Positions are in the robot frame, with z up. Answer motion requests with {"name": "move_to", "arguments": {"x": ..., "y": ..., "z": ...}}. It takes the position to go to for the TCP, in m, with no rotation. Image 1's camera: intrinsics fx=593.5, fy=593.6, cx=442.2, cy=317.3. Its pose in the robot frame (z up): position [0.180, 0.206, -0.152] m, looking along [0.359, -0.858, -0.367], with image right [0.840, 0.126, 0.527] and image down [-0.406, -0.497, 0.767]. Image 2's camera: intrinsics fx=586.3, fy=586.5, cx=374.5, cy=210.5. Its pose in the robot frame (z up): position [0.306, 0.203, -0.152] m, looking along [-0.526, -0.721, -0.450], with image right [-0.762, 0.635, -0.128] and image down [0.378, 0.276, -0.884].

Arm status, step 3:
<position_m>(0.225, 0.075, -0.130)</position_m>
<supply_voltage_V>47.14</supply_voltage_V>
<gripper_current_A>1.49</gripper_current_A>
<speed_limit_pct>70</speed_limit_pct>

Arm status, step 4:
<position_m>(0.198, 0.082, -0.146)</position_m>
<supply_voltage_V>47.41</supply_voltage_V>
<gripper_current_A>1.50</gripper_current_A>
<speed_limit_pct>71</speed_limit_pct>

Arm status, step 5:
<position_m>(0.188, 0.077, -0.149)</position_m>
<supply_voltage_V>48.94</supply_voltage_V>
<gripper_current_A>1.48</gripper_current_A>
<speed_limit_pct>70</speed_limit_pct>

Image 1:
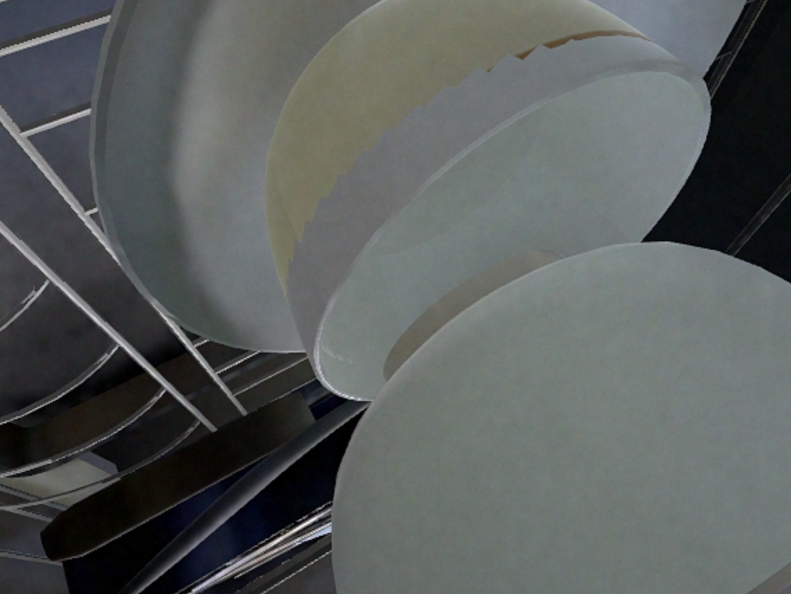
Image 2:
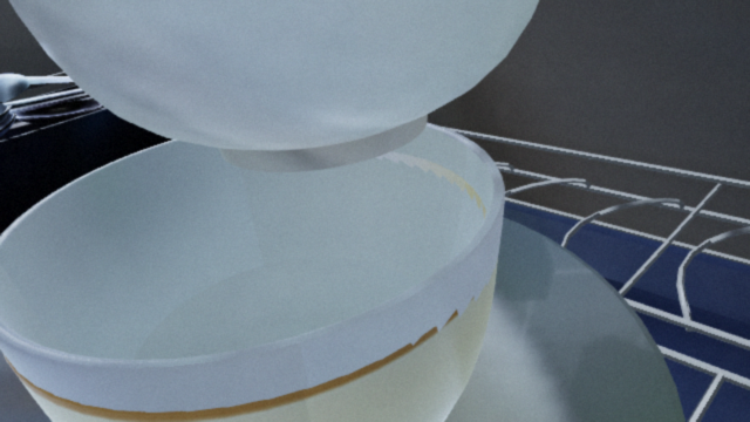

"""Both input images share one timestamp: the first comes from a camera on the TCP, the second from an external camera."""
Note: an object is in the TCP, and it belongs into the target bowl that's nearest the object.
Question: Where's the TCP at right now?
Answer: (0.188, 0.077, -0.149)
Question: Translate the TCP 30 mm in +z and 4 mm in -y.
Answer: {"name": "move_to", "arguments": {"x": 0.188, "y": 0.073, "z": -0.119}}
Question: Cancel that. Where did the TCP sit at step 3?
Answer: (0.225, 0.075, -0.130)
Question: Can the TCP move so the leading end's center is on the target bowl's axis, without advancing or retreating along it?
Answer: {"name": "move_to", "arguments": {"x": 0.208, "y": 0.074, "z": -0.149}}
